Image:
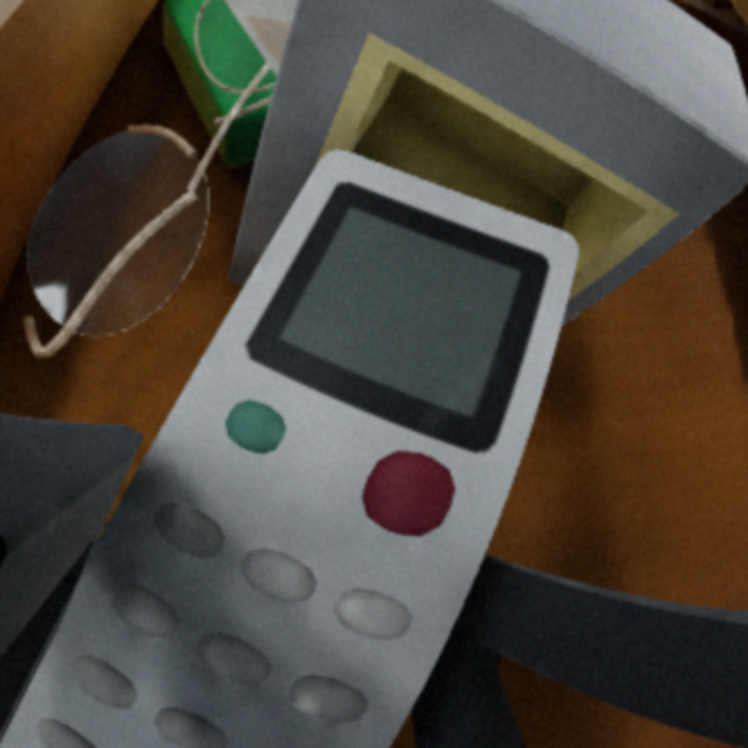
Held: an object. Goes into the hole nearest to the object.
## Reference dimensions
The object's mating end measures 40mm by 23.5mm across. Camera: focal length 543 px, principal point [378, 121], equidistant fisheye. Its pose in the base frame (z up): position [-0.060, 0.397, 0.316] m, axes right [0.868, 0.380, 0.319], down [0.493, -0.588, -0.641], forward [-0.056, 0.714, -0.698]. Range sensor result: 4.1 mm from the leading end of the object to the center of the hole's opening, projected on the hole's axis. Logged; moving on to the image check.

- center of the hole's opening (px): [482, 193]
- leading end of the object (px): [441, 230]
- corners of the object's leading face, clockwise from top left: [331, 145], [579, 236], [532, 298], [332, 222]
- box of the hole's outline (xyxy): [336, 60, 648, 292]
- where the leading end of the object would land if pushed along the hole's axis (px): [449, 212]
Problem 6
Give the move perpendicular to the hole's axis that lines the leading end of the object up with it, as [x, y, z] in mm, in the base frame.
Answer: [2.2, 0.0, 7.9]
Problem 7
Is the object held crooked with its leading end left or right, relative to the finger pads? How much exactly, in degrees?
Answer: right, 4.8°
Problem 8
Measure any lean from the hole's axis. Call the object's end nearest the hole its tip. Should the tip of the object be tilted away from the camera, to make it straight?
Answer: Yes
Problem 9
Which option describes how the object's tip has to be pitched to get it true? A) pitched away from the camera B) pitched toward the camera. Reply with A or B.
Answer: A
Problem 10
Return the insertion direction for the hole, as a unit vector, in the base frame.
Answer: [0.00, 1.00, 0.00]
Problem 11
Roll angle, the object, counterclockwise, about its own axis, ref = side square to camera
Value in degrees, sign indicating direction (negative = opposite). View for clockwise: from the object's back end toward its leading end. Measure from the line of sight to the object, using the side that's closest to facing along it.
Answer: 2.0
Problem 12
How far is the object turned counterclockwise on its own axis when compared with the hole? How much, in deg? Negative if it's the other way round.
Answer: 13.0
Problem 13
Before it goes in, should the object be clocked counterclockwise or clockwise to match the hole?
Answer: clockwise
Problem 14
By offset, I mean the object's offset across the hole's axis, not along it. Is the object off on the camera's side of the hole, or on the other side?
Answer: the other side
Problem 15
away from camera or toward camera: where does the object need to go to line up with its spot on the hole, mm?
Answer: toward camera, 7 mm
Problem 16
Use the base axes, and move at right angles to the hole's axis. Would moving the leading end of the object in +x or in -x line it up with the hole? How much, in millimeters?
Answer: +x, 2 mm
